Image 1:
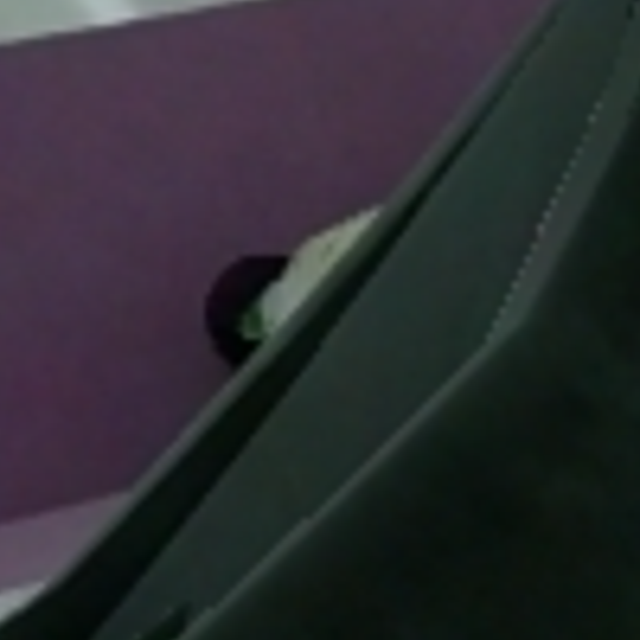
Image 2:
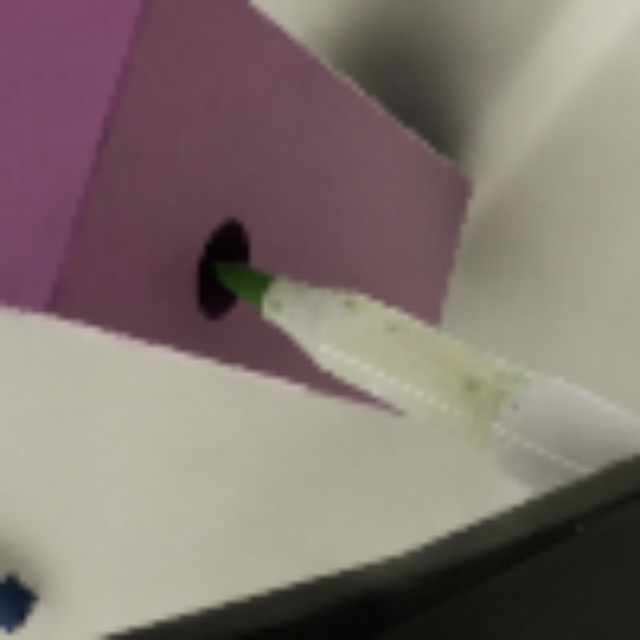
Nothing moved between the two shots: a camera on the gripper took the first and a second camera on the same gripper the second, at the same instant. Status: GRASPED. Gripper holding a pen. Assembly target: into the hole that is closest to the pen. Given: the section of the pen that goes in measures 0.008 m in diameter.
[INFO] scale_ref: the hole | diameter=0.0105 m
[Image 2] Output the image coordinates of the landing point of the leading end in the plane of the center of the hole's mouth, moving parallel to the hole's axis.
(212, 266)

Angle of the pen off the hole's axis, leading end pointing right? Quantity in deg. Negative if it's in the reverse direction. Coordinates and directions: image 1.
-6

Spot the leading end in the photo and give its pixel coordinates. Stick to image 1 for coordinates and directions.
(248, 326)

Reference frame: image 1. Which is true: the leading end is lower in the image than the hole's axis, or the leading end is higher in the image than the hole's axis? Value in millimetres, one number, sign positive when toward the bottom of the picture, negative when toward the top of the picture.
1.1

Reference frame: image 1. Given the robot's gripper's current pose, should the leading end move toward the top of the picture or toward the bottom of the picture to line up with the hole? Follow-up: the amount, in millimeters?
Up, 1.1 mm

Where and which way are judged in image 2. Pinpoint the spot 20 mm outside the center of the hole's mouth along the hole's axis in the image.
(398, 305)

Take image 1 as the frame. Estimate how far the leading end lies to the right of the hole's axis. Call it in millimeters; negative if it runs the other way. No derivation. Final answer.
-2.2

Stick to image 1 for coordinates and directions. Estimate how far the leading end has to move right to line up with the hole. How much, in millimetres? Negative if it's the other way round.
2.2

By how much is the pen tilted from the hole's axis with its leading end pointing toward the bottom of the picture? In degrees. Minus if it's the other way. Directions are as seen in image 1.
-12

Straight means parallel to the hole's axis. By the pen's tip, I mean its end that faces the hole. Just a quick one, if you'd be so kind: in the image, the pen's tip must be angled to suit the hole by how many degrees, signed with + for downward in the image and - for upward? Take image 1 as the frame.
+12°

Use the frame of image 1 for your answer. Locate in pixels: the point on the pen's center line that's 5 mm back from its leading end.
(276, 316)

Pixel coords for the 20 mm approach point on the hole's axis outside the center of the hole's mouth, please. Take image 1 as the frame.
(370, 208)

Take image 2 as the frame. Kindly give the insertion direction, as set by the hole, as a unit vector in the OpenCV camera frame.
[-0.94, -0.13, 0.32]

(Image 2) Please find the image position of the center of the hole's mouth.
(223, 269)

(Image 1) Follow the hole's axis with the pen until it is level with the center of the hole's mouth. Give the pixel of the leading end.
(246, 329)

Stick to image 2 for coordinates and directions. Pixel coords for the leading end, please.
(217, 267)

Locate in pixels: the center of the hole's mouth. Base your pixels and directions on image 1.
(275, 319)

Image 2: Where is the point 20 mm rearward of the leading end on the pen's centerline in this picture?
(380, 350)

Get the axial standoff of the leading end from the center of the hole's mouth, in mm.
0.6 mm
